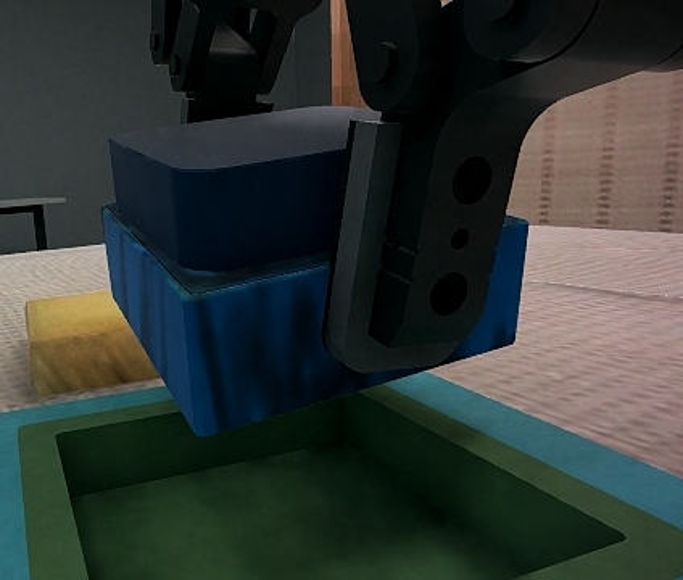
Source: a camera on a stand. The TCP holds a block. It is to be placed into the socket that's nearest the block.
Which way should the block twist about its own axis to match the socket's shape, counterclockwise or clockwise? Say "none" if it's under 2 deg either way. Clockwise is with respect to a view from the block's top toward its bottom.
none
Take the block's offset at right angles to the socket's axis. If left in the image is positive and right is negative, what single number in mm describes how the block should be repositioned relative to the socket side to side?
+2.1 mm
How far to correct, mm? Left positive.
2.1 mm
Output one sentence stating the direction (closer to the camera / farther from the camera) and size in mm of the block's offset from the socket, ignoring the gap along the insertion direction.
The block is 37.9 mm farther from the camera.
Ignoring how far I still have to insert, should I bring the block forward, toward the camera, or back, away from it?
I should bring it forward.
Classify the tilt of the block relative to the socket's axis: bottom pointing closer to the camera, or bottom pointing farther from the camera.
farther
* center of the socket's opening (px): (278, 479)
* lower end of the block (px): (283, 320)
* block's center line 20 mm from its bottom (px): (281, 232)
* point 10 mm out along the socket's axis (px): (276, 422)
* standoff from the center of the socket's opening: 17.7 mm
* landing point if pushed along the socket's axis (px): (286, 396)
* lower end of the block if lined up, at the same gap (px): (274, 377)
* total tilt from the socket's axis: 11 deg
